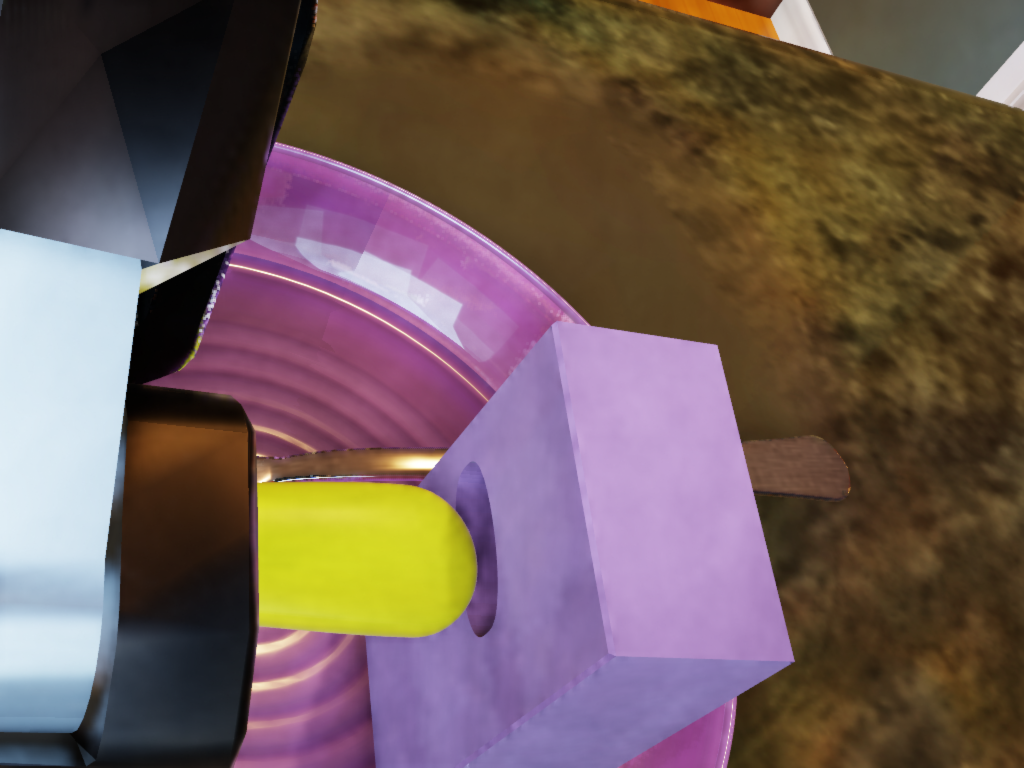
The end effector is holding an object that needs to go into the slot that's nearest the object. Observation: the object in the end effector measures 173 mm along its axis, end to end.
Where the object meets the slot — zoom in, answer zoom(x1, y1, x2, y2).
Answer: zoom(200, 370, 580, 750)
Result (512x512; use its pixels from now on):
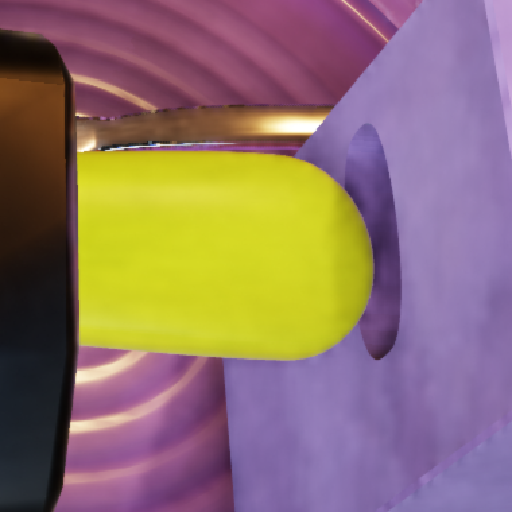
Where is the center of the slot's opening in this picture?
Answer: (371, 238)
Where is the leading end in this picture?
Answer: (370, 258)
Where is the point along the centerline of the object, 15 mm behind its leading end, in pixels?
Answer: (240, 252)
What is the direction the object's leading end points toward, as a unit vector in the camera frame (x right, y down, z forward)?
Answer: [0.91, 0.10, 0.41]
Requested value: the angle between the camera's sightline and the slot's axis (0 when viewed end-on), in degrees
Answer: 66
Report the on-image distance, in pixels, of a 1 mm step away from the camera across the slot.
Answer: 3.7
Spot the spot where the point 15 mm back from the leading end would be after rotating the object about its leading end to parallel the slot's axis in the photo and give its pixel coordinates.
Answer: (241, 250)
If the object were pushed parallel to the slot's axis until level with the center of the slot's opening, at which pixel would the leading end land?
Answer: (381, 259)
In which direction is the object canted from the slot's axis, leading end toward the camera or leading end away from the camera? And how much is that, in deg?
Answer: 1 degree toward
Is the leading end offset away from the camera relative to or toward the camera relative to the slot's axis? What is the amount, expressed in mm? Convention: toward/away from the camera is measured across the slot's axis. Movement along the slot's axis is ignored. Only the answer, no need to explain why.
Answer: 3 mm toward
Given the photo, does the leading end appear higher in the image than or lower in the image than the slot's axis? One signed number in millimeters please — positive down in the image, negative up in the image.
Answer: 2
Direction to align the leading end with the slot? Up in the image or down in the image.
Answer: up
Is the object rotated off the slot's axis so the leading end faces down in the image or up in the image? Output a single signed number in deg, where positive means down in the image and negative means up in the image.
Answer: -1
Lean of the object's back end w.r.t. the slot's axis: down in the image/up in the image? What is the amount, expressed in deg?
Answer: 1 degree down
